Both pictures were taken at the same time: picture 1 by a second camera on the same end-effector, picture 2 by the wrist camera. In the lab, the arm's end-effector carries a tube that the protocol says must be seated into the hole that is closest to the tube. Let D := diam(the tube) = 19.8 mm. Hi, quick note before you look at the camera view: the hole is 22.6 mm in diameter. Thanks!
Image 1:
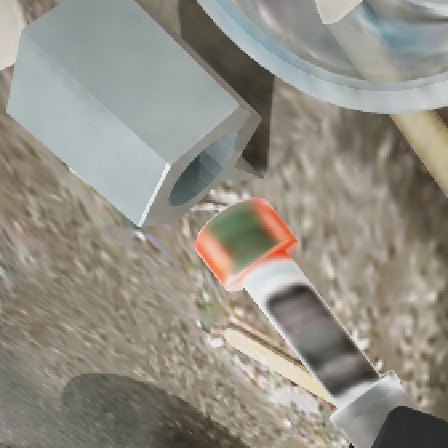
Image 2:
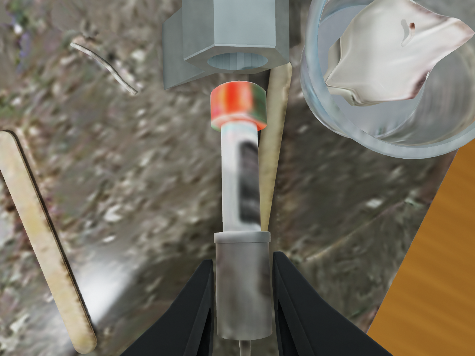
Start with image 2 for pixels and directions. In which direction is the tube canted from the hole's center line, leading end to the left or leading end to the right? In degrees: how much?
left, 1°

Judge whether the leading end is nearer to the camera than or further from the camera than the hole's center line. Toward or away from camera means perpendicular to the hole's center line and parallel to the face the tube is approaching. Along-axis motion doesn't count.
nearer

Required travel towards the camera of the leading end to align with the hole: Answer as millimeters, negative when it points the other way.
-6.2

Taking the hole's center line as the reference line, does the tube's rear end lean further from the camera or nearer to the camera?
nearer

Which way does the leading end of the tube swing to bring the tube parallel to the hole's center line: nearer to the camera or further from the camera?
nearer

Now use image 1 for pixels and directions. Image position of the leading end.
(229, 221)

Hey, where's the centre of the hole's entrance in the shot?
(204, 170)

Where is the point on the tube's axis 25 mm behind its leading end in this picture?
(295, 308)

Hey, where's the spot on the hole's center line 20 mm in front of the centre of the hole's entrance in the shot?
(270, 232)

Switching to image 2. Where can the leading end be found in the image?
(238, 91)

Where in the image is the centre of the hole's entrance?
(237, 61)

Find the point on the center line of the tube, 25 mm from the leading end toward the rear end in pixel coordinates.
(240, 159)

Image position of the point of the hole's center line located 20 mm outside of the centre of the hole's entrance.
(238, 115)

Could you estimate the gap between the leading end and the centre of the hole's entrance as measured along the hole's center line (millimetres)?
12.3 mm

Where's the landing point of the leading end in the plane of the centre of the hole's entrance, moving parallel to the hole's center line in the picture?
(237, 56)

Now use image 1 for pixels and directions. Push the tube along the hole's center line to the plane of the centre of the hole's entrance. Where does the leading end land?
(186, 182)

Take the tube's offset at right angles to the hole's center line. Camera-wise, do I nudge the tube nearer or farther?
farther

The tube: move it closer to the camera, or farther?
Farther

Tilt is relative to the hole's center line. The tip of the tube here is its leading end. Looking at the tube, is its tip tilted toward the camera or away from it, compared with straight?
away

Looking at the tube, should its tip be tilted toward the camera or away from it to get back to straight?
toward
